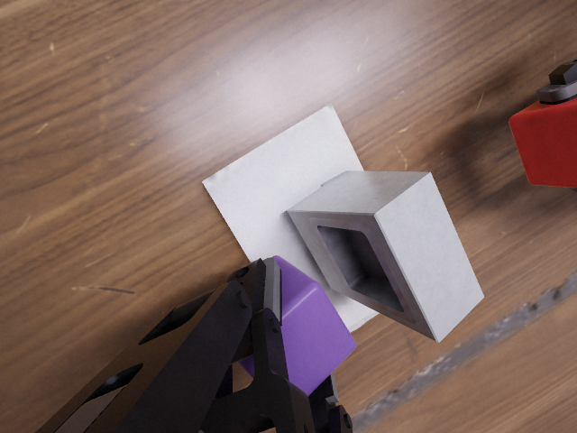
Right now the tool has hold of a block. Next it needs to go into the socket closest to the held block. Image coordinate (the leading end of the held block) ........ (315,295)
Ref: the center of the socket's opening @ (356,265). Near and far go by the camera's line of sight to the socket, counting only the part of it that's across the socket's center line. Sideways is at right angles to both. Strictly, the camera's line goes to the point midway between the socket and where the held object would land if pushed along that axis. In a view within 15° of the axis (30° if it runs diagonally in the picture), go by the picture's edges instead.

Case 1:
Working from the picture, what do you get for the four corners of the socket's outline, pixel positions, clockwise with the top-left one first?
(315,225), (363,231), (406,314), (350,289)
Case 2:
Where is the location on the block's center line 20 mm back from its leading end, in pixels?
(283,324)
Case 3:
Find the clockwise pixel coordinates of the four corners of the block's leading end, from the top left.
(276,252), (320,281), (359,346), (312,305)
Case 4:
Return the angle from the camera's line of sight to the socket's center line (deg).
68
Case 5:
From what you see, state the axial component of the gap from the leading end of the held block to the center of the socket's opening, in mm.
25.8
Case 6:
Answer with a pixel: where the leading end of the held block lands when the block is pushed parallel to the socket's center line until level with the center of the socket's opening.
(355,264)
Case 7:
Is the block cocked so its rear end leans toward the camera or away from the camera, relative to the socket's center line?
away
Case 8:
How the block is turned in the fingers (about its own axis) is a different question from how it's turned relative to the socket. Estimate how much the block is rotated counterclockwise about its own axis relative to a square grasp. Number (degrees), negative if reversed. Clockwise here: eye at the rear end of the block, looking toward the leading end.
-1
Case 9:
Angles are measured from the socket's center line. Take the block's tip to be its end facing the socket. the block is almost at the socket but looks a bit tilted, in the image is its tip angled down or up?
its tip is angled up.
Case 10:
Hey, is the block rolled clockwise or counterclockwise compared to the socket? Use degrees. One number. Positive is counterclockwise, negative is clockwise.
-10
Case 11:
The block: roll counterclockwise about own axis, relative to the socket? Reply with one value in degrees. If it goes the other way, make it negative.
-10
